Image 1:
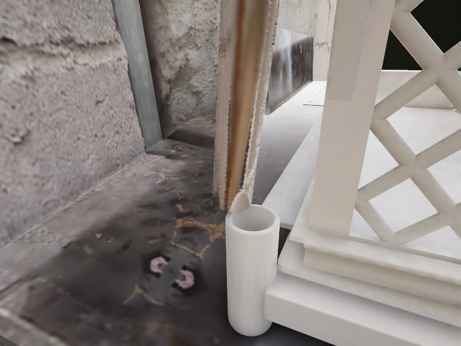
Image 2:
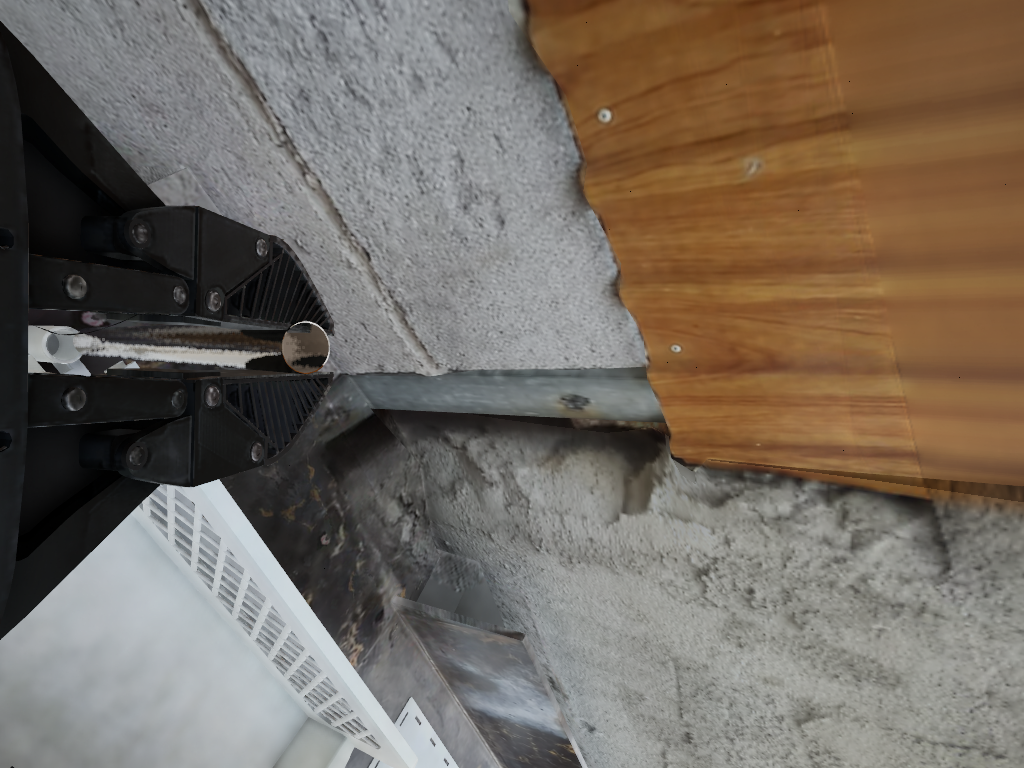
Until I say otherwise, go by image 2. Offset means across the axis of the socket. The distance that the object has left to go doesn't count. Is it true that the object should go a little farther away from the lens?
No
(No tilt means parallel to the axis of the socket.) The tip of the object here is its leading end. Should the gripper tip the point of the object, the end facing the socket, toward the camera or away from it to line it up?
Toward the camera
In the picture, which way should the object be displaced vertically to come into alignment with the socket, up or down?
Down
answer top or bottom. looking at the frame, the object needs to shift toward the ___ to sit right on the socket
bottom
